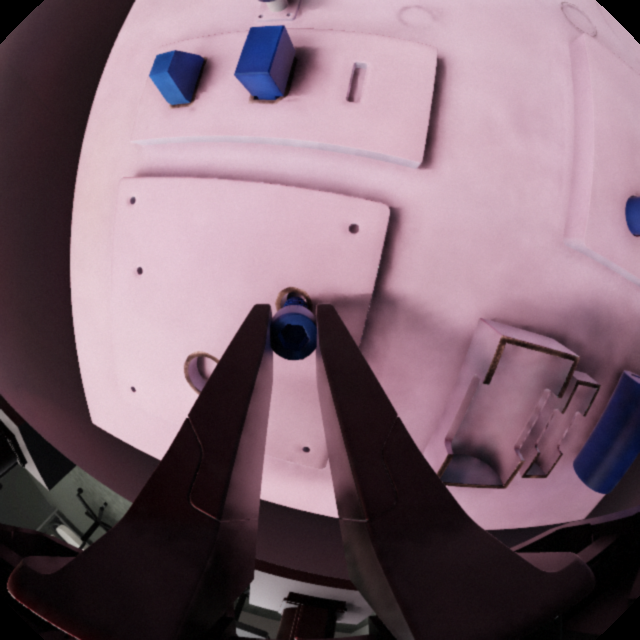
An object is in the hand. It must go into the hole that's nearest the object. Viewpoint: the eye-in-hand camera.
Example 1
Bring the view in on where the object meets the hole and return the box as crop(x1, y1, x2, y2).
crop(240, 250, 350, 360)
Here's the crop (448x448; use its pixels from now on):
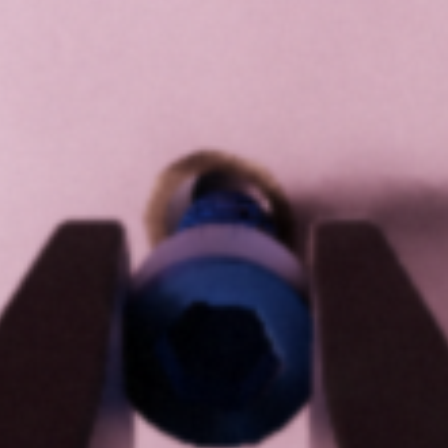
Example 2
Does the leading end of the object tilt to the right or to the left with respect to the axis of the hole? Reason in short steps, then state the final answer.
Leading end at (226, 236)
20 mm back along its center line: (220, 314)
If it were straight, that would be at (159, 308)
The difference has a component of 59.8 px to the right
At about 14.69 px/mm, that's 59.8 / 14.69 = 4.1 mm
Its rear end leans asin(4.1 / 20) = 12° that way, so its leading end points to the left
Final answer: Left
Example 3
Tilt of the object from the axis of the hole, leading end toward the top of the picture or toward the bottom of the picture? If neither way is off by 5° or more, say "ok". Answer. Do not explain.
ok
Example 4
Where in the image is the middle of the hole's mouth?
(218, 226)
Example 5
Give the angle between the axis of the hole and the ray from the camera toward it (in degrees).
19°
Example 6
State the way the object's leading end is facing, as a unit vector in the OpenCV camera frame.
[-0.06, -0.30, 0.95]
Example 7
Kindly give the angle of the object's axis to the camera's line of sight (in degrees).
15°
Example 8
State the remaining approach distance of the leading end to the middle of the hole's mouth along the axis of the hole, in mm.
1.4 mm
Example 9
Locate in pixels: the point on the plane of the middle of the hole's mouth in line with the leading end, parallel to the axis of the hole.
(230, 232)
